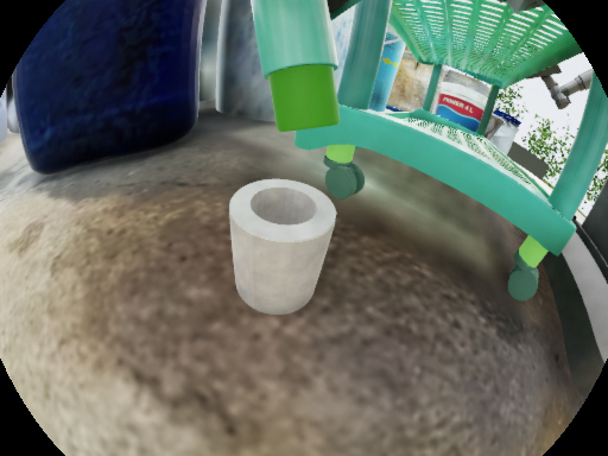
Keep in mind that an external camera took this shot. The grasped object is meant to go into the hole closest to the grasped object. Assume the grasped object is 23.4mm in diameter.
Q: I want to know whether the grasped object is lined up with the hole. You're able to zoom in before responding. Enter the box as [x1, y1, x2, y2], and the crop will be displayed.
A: [130, 10, 490, 370]
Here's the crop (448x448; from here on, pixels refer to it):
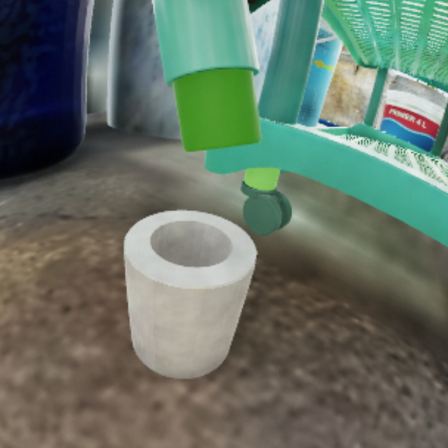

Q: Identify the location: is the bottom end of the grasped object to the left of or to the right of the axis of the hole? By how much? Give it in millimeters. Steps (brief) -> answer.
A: Leading end at (222, 145), hole at (191, 241)
Gap along the axis ≈ 28.2 mm
Pushed straight in, it lands at (207, 237)
Its miss has a component of 15.6 px to the right
Scale that way ≈ 3.39 px/mm
Offset = 15.6 / 3.39 = 4.6 mm
Answer: Right, 4.6 mm

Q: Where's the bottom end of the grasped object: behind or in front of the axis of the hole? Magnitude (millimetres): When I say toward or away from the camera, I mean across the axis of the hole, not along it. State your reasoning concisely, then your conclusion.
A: Leading end at (222, 145), hole at (191, 241)
Gap along the axis ≈ 28.2 mm
Pushed straight in, it lands at (207, 237)
Its miss has a component of 5.6 px away from the viewer
Scale that way ≈ 1.84 px/mm
Offset = 5.6 / 1.84 = 3.0 mm
Answer: Behind, 3.0 mm

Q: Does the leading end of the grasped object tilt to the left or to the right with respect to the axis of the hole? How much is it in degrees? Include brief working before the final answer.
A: Leading end at (222, 145)
30 mm back along its center line: (205, 35)
If it were straight, that would be at (243, 31)
The difference has a component of 36.7 px to the left
At about 4.22 px/mm, that's 36.7 / 4.22 = 8.7 mm
Its top leans asin(8.7 / 30) = 17° that way, so its leading end points to the right
Answer: Right, 17 degrees

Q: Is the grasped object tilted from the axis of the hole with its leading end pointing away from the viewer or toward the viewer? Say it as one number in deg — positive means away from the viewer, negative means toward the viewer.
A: -11

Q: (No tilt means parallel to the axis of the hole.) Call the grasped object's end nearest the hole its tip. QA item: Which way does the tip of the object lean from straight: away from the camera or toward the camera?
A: The tip leans 11° toward the camera.
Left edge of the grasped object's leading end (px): (183, 151)
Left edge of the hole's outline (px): (150, 235)
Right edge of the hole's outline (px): (232, 247)
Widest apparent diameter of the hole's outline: 83 px
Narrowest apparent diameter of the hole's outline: 46 px
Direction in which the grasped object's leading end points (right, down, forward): [0.14, 0.87, 0.47]
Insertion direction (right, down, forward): [-0.15, 0.77, 0.62]
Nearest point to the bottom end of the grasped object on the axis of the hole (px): (204, 145)
